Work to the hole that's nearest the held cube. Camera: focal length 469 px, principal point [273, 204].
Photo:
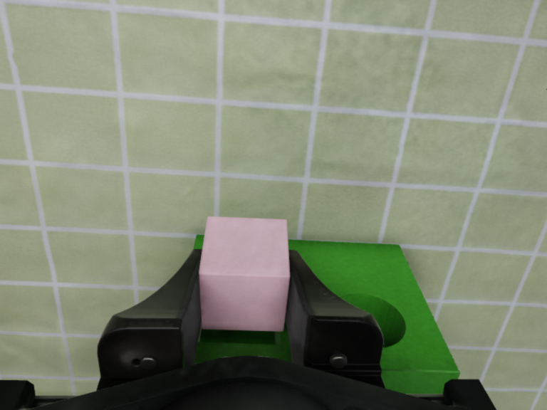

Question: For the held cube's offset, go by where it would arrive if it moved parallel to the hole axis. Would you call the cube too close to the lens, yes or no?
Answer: No
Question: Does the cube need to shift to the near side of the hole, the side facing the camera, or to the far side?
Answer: near
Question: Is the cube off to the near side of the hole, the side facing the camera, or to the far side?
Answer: far
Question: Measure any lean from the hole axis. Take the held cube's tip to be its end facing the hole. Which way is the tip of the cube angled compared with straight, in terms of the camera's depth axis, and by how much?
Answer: Away from the camera, 9.0°
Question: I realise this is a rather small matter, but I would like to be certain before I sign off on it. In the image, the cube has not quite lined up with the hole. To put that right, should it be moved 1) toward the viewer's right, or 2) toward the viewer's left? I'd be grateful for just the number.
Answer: 2
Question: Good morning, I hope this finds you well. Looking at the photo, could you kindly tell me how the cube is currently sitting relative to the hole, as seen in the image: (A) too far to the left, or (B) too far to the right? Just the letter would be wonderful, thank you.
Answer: B
